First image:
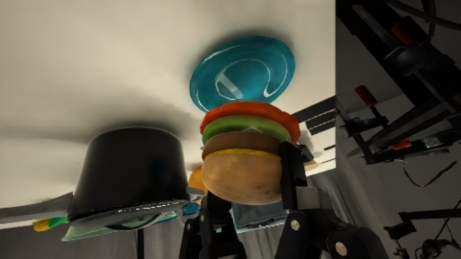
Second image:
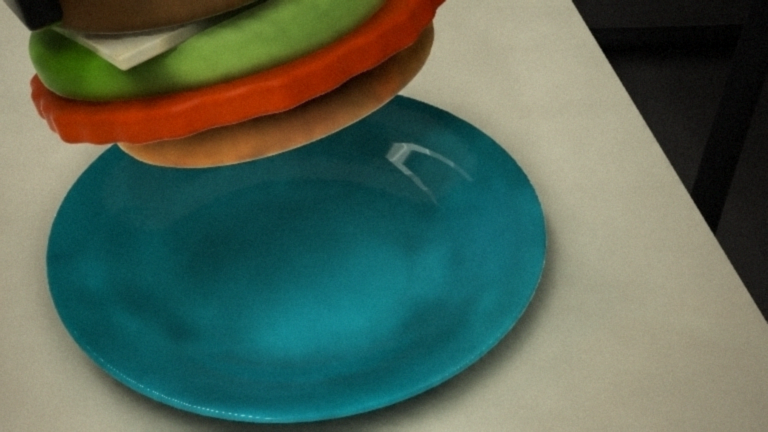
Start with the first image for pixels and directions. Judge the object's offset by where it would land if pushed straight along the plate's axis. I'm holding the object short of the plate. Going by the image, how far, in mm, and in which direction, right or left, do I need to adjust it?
0.9 mm, right
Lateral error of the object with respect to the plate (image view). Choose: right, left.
Left
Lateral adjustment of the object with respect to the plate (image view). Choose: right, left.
Right
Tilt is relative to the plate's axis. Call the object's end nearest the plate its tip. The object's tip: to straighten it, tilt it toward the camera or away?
Toward, by 9°.
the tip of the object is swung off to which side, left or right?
right
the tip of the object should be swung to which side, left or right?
left
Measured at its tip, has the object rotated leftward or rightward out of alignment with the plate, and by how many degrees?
Rightward, 18°
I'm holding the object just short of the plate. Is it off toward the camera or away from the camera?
It's off away from the camera.
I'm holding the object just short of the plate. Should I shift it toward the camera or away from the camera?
I should shift it toward the camera.
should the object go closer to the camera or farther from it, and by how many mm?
closer to the camera, 0.9 mm
